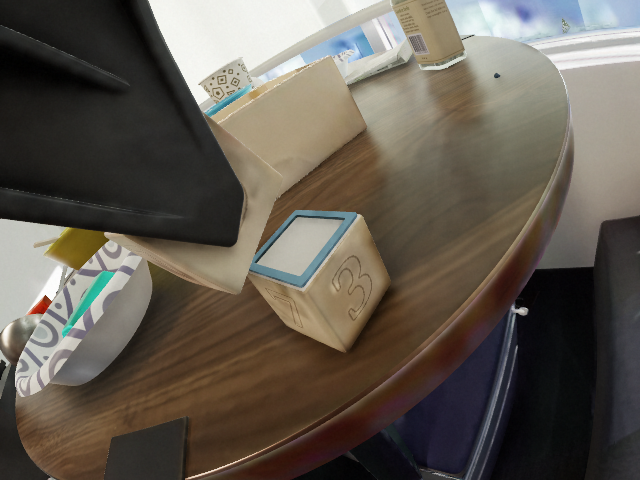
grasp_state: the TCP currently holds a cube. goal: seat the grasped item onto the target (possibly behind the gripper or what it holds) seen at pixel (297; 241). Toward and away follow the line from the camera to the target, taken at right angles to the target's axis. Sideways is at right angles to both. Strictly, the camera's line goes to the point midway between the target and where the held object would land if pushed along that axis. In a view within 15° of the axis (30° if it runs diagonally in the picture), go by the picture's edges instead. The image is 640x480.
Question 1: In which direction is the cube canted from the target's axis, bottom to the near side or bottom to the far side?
far side
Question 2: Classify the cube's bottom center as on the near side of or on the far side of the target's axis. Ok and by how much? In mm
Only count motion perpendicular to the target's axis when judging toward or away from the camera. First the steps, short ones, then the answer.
Bottom at (232, 234), target at (297, 241)
Gap along the axis ≈ 14.7 mm
Pushed straight on, it lands at (263, 272)
Its miss has a component of 4.2 px to the near side
Scale that way ≈ 1.73 px/mm
Offset = 4.2 / 1.73 = 2.4 mm
=> near side, 2.4 mm
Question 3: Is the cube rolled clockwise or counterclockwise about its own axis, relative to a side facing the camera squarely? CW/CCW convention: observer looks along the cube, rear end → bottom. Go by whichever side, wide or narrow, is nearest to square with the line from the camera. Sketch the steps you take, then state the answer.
Across its bottom, its midline runs from (211, 288) to (253, 184)
Square to the camera, that would run from (205, 285) to (260, 184)
So it's rolled about 15° counterclockwise
=> counterclockwise
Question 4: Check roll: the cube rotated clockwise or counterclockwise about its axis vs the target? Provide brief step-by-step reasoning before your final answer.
Across its bottom, its midline runs from (211, 288) to (253, 184)
Matched to the target, that would run from (209, 287) to (255, 184)
So it's rolled about 5° counterclockwise
=> counterclockwise
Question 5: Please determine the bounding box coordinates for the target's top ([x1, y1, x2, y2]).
[241, 209, 360, 286]
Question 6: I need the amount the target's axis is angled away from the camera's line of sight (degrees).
61°
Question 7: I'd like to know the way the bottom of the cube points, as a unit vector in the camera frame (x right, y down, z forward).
[0.65, 0.42, 0.64]
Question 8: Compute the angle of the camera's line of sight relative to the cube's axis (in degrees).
64°
